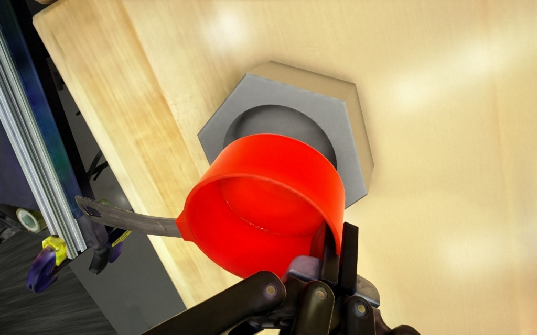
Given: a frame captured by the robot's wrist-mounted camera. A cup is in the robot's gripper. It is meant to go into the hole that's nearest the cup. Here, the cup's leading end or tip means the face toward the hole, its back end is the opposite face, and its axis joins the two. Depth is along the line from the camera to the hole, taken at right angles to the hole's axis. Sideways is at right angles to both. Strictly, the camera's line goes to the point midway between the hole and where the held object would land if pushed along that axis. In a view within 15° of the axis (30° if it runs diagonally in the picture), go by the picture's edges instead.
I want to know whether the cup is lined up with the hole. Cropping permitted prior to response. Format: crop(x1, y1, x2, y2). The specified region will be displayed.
crop(140, 20, 450, 330)
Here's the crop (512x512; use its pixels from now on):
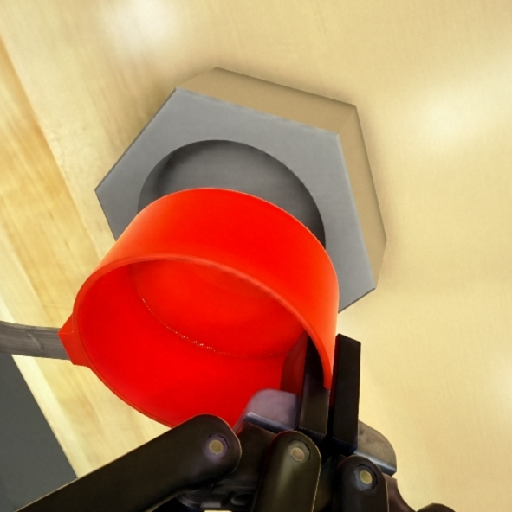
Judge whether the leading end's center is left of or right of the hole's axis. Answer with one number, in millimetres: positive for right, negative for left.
8.9
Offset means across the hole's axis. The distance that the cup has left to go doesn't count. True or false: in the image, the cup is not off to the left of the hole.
True
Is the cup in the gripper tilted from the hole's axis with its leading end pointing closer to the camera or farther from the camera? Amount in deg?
6° closer
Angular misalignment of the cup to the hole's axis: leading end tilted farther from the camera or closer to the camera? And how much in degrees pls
6° closer
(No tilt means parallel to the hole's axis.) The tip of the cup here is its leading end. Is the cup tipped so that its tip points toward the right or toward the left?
Its tip points toward the left.
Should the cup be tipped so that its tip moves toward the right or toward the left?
Its tip should move toward the right.
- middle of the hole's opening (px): [225, 236]
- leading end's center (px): [227, 278]
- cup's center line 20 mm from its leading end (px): [210, 322]
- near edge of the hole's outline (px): [279, 161]
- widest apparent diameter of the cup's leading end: 218 px
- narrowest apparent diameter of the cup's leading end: 159 px
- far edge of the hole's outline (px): [181, 298]
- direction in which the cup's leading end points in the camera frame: [0.28, -0.59, 0.75]
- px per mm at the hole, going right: 2.7
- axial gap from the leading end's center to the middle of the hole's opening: 26.6 mm
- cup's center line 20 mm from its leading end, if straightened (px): [204, 312]
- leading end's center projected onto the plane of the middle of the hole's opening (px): [252, 242]
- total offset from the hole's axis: 10.0 mm
